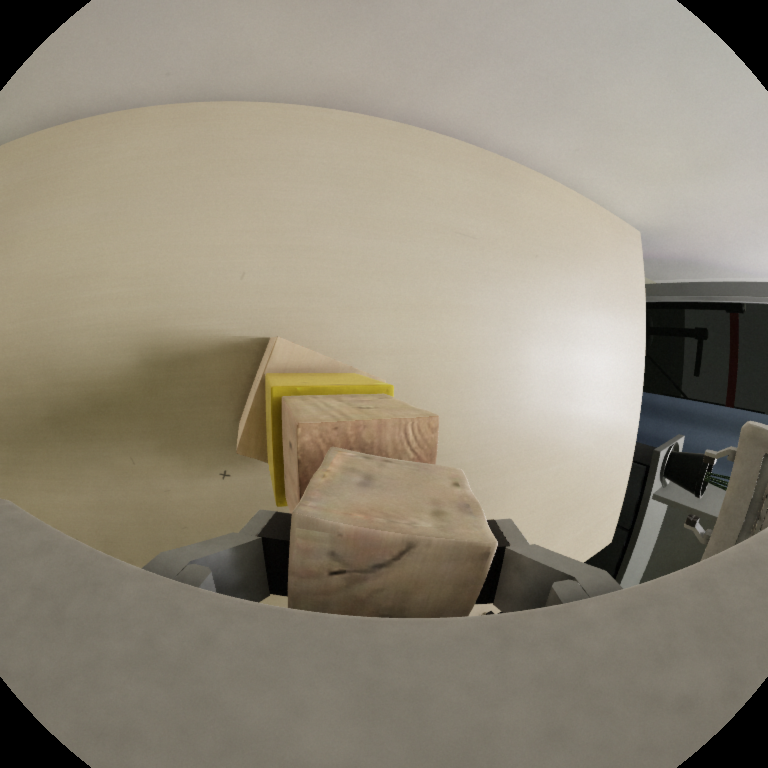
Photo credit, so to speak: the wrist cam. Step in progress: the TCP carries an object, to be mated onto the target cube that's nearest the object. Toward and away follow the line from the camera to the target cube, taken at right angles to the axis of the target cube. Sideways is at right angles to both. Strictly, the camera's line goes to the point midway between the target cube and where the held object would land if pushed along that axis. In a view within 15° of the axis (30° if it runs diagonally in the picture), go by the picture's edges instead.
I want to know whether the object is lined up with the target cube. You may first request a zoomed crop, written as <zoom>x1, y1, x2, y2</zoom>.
<zoom>210, 350, 570, 710</zoom>
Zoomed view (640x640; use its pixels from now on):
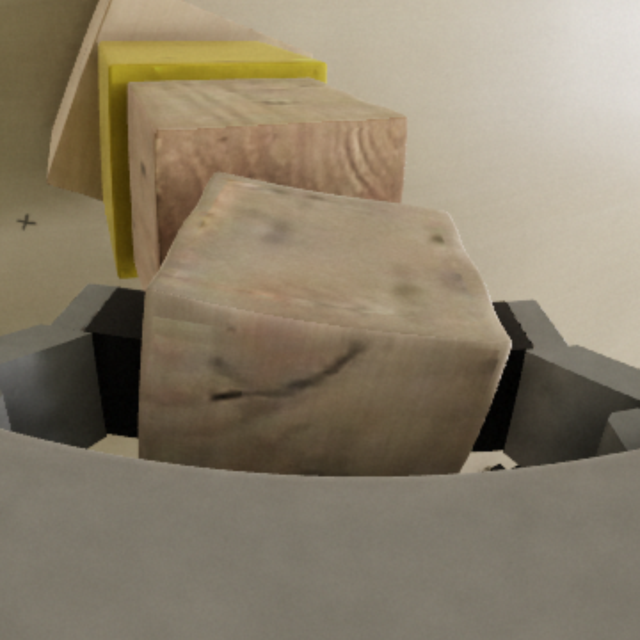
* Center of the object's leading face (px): [312, 293]
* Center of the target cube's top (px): [288, 248]
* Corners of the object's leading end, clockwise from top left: [214, 169], [449, 208], [396, 392], [191, 360]
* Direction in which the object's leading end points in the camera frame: [0.03, -0.13, 0.99]
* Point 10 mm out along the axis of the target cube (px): [308, 271]
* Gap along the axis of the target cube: 11.8 mm
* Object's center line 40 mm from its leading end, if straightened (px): [438, 433]
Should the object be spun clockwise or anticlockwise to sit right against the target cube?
anticlockwise
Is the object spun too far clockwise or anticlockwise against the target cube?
clockwise
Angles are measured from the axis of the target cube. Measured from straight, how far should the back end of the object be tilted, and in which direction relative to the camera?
15°, away from the camera
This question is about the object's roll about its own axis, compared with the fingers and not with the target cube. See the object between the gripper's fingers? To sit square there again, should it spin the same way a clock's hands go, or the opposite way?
It should spin the opposite way to a clock's hands, by 8°.
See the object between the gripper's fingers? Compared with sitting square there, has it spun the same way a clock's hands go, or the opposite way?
It has spun the same way as a clock's hands, by 8°.
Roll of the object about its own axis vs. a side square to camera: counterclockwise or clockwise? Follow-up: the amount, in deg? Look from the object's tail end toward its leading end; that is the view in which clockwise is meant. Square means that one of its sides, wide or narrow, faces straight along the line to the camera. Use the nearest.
Clockwise, 7°
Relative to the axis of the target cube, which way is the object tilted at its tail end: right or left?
Left
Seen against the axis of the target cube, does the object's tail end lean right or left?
Left
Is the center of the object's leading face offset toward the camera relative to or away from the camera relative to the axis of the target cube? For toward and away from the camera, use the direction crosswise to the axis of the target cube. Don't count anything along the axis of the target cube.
Away
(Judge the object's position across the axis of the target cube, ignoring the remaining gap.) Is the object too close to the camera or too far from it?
Too far
